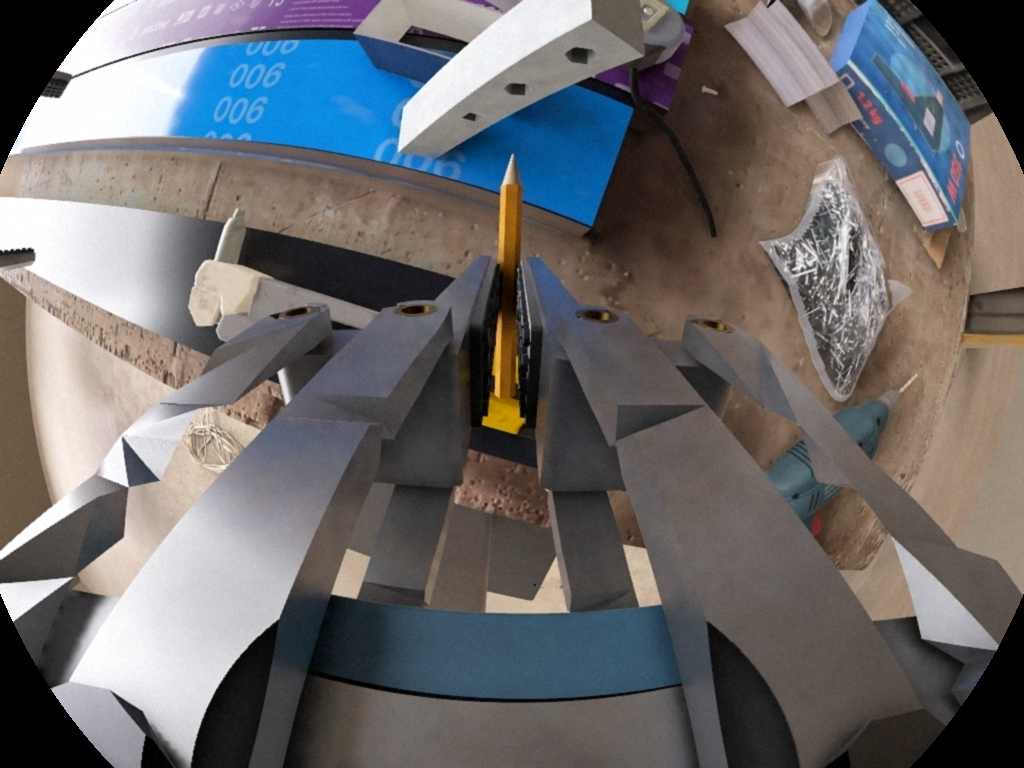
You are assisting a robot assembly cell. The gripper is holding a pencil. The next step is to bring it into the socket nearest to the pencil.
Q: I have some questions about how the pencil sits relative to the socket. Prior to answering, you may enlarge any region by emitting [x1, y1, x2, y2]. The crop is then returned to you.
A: [400, 70, 590, 260]
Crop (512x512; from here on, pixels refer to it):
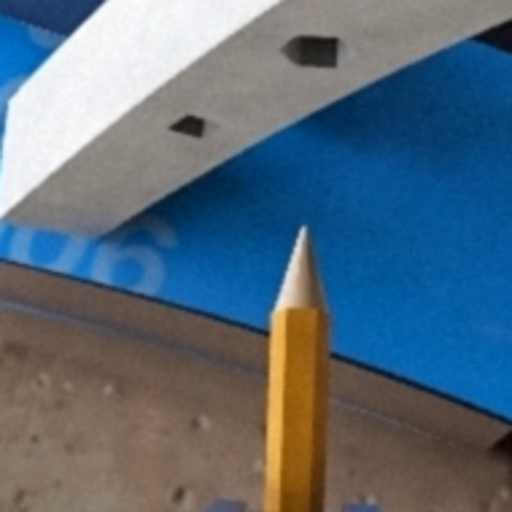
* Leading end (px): [305, 226]
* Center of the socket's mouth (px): [317, 52]
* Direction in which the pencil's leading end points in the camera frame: [0.03, -0.95, -0.32]
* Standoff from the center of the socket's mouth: 28.6 mm
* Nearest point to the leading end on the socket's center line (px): [306, 231]
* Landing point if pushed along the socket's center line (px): [316, 45]
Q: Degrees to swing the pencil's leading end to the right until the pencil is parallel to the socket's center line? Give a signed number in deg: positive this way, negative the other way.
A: 1
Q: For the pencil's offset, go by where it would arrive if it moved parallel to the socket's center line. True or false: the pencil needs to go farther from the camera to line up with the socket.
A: True
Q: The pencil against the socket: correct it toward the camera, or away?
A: away
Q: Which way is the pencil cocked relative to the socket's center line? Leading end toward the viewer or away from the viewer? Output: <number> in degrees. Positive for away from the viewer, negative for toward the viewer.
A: -5
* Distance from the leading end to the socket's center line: 1.8 mm
